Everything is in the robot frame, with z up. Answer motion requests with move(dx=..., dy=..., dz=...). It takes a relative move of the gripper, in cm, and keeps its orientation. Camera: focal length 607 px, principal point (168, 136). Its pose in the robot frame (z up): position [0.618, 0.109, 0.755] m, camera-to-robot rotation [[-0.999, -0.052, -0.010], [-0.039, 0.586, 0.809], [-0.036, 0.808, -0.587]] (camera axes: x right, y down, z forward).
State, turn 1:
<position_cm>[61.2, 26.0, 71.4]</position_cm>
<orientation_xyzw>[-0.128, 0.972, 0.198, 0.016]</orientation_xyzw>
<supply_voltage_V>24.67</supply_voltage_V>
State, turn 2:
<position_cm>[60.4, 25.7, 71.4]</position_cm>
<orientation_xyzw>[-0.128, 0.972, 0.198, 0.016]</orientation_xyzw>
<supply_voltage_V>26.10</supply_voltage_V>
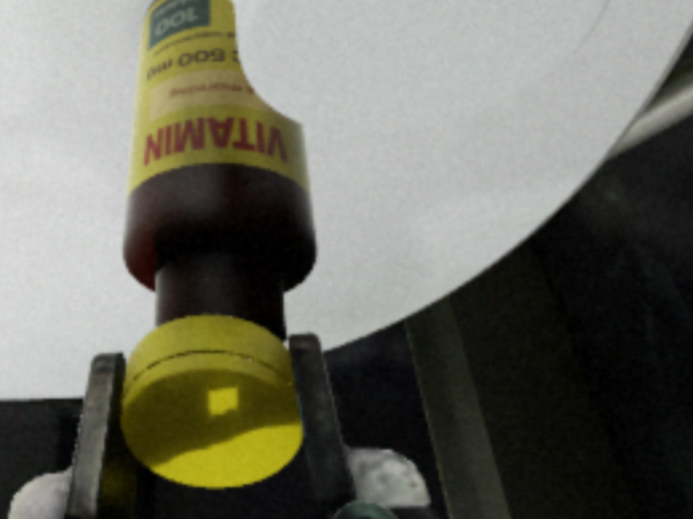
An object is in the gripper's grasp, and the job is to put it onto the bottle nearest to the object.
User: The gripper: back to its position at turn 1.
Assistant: move(dx=0.8, dy=0.3, dz=0.0)
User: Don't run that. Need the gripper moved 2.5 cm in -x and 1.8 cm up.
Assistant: move(dx=-2.5, dy=0.0, dz=1.8)
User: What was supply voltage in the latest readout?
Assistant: 26.10 V
